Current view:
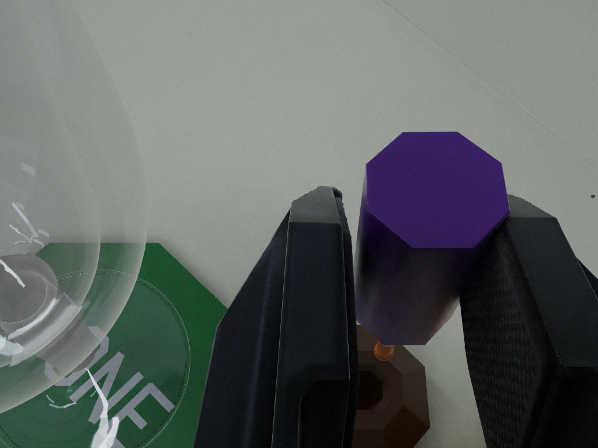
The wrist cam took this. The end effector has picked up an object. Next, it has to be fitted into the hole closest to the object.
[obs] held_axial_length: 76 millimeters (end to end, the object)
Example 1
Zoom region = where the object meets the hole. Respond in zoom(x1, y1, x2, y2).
zoom(270, 298, 420, 448)
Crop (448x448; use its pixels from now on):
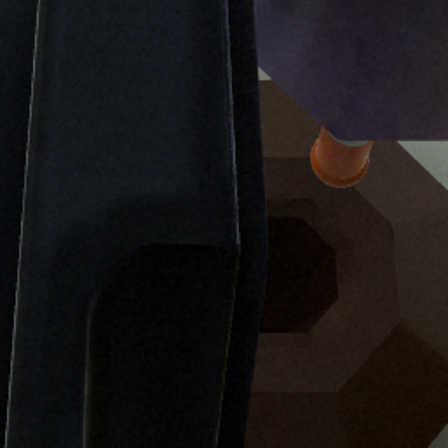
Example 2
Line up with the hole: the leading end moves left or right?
Right
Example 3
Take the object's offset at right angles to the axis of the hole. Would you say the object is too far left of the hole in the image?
Yes
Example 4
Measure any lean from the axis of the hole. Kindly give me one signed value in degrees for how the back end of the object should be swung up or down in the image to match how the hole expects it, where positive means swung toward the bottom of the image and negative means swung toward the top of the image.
+4°
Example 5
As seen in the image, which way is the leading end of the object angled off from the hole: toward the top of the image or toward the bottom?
bottom
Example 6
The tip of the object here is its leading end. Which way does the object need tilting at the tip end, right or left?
Left
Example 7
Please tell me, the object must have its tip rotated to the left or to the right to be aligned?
To the left.
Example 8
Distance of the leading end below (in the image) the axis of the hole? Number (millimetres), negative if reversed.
-2.9
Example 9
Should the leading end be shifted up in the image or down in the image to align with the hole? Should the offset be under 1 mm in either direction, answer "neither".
Down
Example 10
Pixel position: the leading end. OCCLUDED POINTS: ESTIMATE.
(337, 166)
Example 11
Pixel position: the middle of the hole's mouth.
(283, 271)
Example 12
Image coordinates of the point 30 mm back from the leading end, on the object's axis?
(379, 35)
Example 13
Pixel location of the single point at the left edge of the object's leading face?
(310, 166)
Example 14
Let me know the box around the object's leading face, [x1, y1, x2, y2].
[310, 140, 363, 192]
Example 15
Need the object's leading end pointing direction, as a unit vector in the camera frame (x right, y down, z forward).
[0.03, 0.47, 0.88]
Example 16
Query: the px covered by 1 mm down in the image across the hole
10.7
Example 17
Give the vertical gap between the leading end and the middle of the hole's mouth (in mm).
32.2 mm
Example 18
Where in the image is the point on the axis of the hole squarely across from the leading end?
(365, 203)
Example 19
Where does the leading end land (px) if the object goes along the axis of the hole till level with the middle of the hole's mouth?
(260, 239)
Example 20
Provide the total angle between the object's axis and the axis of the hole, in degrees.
8 degrees
